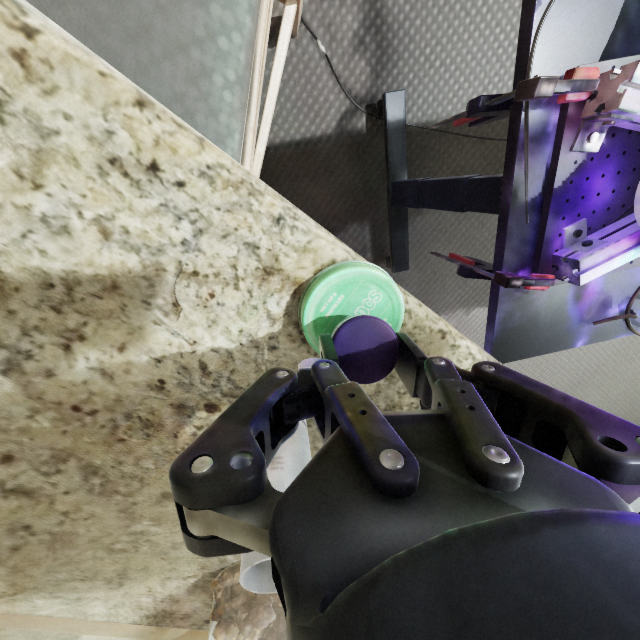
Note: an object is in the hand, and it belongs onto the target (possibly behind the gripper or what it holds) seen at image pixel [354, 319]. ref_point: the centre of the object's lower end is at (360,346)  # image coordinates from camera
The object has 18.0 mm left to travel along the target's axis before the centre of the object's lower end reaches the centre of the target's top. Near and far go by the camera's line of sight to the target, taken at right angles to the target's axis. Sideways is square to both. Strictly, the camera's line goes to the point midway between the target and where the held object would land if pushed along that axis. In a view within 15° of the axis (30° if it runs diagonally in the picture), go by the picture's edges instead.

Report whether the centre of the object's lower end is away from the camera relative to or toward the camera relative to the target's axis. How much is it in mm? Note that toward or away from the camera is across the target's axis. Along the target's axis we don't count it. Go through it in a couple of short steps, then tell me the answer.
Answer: Leading end at (360,346), target at (354,319)
Gap along the axis ≈ 18.0 mm
Pushed straight on, it lands at (353,333)
Its miss has a component of 11.6 px away from the camera
Scale that way ≈ 1.3 px/mm
Offset = 11.6 / 1.3 = 8.9 mm
So: away, 8.9 mm
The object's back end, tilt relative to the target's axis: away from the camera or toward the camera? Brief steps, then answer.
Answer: Leading end at (360,346)
10 mm back along its center line: (364,349)
If it were straight, that would be at (365,355)
The difference has a component of 5.2 px toward the camera
At about 1.41 px/mm, that's 5.2 / 1.41 = 3.7 mm
Its back end leans asin(3.7 / 10) = 22° that way, so its leading end points away from the camera
So: toward
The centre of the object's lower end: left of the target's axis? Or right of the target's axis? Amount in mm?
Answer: left, 5.4 mm
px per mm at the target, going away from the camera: 1.3
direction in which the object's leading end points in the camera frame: [-0.05, -0.06, 1.00]
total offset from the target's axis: 10.4 mm
